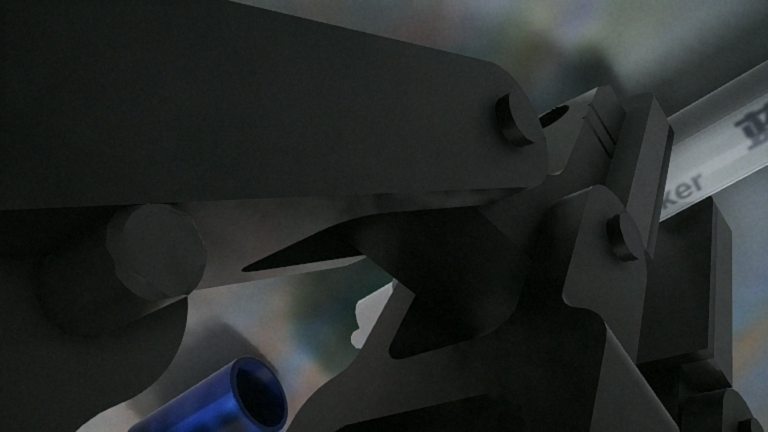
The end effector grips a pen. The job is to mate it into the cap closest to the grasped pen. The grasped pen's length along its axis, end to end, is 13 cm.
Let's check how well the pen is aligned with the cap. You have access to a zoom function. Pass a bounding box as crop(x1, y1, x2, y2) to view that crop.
crop(230, 262, 400, 432)
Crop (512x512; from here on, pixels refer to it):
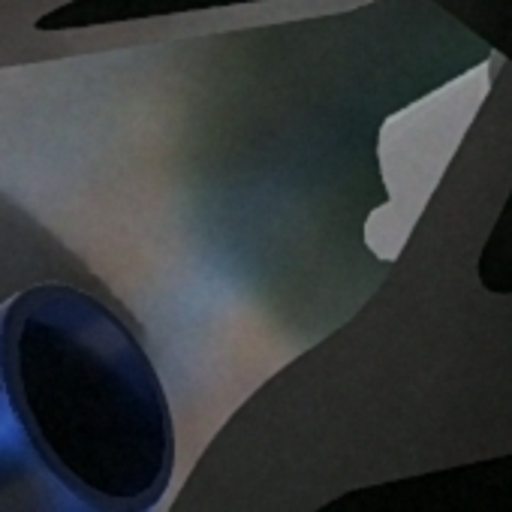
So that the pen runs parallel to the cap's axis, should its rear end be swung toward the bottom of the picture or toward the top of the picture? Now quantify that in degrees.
up, 1°
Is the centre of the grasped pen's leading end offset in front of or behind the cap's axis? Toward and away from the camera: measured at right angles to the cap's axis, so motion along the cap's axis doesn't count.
behind
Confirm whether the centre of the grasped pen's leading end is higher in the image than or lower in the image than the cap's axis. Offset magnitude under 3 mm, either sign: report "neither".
neither
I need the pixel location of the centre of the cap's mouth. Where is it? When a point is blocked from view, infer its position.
[94, 395]
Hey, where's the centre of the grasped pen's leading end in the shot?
[370, 245]
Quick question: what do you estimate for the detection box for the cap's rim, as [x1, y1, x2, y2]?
[19, 297, 164, 496]
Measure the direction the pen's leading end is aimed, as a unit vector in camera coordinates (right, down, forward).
[-0.81, 0.50, 0.31]
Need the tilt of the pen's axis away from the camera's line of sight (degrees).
64°
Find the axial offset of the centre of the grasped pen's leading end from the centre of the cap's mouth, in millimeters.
22 mm
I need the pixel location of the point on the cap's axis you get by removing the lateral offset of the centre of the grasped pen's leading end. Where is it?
[363, 240]
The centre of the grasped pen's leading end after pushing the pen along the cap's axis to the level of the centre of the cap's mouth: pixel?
[102, 399]
